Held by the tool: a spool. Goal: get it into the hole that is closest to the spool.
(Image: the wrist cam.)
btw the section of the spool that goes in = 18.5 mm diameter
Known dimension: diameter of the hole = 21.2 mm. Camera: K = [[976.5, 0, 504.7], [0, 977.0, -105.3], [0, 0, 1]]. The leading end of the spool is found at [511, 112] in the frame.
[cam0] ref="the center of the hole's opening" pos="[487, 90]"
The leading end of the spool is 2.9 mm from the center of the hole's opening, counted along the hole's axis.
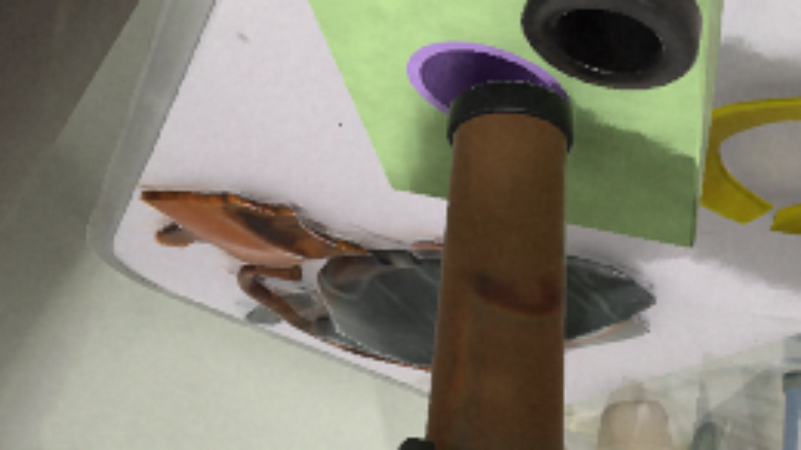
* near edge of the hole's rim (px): [496, 55]
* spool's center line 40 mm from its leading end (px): [494, 407]
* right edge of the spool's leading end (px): [573, 120]
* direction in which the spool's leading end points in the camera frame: [0.05, -0.73, 0.68]
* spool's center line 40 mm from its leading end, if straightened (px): [431, 401]
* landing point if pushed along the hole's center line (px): [516, 95]

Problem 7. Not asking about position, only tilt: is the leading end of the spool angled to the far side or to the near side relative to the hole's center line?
far side

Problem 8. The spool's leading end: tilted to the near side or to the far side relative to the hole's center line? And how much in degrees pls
far side, 4.2 degrees

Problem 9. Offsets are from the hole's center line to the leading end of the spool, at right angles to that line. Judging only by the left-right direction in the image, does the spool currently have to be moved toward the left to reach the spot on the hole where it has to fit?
Yes

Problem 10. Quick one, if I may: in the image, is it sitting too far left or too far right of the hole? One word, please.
right

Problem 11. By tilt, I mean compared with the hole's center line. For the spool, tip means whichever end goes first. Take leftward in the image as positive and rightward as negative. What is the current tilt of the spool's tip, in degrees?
10.7°

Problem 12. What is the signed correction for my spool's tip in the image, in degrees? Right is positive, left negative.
10.7°
